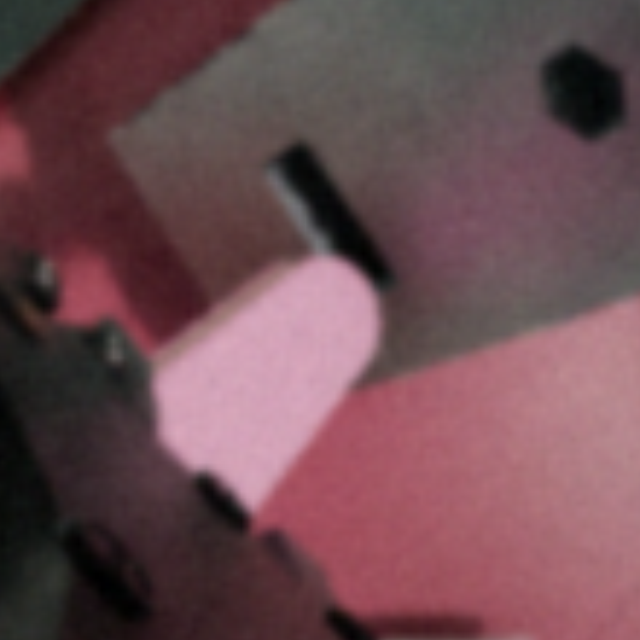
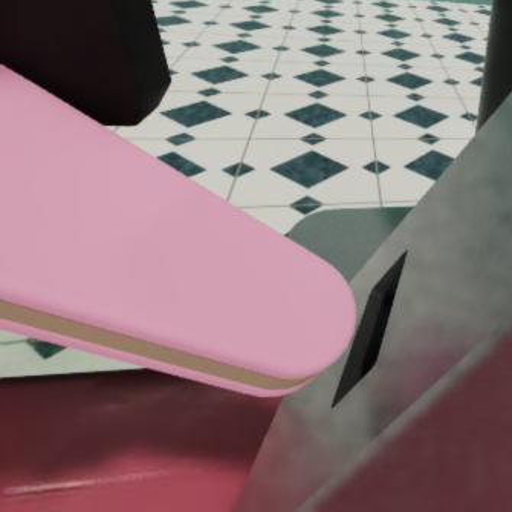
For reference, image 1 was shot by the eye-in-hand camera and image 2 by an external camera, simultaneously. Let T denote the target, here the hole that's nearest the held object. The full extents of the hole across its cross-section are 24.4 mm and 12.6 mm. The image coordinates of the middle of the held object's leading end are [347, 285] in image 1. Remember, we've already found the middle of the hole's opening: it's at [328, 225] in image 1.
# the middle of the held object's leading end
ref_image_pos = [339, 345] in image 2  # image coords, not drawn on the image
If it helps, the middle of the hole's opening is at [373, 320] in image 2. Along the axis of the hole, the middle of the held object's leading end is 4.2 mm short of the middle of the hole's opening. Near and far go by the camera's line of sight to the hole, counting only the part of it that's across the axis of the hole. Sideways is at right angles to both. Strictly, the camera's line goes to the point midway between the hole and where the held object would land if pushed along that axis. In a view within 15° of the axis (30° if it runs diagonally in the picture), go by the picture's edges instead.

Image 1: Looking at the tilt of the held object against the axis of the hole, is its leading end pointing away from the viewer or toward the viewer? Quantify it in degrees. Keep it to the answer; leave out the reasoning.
away, 1 deg
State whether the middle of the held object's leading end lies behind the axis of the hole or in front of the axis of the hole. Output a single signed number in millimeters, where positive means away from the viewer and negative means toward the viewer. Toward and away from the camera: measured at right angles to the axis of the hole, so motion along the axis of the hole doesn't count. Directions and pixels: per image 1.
-0.4
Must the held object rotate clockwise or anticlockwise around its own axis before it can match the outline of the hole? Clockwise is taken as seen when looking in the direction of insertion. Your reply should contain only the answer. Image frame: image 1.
anticlockwise
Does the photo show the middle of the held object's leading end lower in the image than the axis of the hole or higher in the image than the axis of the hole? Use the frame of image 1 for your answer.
lower
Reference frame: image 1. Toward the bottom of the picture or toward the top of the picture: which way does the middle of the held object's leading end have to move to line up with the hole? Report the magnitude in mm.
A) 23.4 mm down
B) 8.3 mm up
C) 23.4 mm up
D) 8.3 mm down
B
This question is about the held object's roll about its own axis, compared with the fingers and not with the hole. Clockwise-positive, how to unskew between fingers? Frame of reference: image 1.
-10°
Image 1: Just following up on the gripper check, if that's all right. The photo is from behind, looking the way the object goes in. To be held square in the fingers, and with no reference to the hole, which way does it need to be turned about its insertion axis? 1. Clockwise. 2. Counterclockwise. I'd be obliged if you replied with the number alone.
2
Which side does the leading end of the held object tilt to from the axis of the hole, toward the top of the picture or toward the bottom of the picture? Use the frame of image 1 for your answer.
up
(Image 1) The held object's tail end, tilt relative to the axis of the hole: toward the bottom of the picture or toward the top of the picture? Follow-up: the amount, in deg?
down, 5 deg
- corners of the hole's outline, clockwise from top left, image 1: [259, 166], [305, 139], [401, 285], [351, 306]
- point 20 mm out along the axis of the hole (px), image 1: [232, 295]
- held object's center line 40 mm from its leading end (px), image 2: [30, 205]
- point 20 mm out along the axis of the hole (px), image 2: [259, 257]
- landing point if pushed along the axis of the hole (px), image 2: [364, 359]
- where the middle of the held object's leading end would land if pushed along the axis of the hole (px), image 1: [366, 270]
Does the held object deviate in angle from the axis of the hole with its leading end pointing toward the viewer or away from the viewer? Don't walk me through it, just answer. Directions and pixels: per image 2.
away
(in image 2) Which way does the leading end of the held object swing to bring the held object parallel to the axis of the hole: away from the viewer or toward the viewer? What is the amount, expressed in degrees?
toward, 5 deg
